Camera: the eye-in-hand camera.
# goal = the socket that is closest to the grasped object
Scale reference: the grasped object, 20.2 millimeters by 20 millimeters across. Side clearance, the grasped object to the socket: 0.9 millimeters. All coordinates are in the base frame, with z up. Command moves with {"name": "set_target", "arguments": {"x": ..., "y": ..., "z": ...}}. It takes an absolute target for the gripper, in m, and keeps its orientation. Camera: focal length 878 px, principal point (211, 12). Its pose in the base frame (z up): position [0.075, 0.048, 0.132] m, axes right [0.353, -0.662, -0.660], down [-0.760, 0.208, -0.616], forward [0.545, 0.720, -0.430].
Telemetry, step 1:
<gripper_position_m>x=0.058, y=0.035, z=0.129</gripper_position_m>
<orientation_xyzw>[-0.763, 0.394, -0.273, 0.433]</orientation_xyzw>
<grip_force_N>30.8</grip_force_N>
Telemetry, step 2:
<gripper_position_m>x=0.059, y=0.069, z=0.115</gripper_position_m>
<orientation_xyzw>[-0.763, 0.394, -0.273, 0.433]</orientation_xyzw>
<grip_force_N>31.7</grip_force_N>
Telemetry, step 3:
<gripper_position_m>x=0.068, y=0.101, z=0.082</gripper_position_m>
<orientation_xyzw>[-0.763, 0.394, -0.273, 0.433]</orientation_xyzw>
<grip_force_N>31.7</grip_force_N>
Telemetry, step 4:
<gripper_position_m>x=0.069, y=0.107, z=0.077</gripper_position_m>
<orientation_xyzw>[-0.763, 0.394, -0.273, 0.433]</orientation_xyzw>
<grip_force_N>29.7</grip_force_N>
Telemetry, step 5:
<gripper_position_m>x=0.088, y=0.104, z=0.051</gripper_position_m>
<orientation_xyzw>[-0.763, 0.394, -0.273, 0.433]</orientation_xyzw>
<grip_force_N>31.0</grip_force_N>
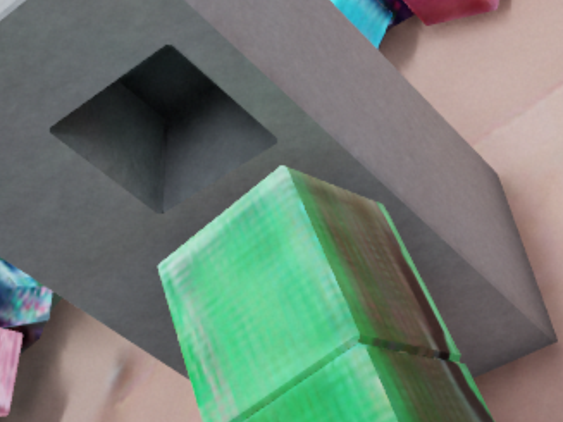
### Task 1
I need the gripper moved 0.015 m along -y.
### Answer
{"name": "set_target", "arguments": {"x": 0.088, "y": 0.089, "z": 0.051}}
